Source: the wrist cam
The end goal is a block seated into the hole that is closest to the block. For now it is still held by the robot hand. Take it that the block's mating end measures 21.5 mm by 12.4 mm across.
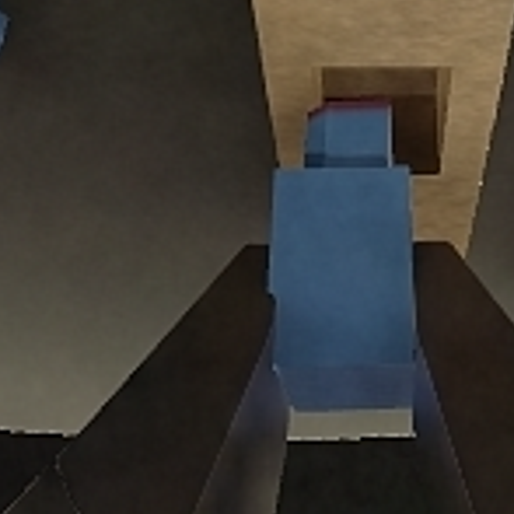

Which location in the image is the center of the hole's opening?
[380, 126]
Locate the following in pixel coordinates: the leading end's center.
[352, 138]
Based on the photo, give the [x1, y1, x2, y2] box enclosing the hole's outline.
[310, 66, 453, 175]
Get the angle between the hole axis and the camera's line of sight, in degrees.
60°
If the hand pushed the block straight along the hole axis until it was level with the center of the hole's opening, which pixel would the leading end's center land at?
[352, 123]
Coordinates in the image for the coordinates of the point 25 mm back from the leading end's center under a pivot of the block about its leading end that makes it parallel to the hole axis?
[351, 369]
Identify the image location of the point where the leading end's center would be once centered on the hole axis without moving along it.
[380, 141]
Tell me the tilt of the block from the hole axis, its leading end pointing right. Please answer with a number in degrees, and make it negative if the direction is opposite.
0
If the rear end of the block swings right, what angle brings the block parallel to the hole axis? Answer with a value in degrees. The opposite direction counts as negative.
0
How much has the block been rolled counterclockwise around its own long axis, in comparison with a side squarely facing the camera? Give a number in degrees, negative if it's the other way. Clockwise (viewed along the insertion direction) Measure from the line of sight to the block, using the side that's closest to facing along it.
4
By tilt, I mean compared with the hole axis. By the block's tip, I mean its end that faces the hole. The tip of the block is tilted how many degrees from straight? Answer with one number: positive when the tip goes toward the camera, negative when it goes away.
+3°
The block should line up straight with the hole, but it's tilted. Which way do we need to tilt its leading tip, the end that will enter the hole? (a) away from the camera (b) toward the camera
a
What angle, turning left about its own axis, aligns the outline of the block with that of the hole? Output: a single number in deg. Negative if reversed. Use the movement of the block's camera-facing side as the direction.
-3
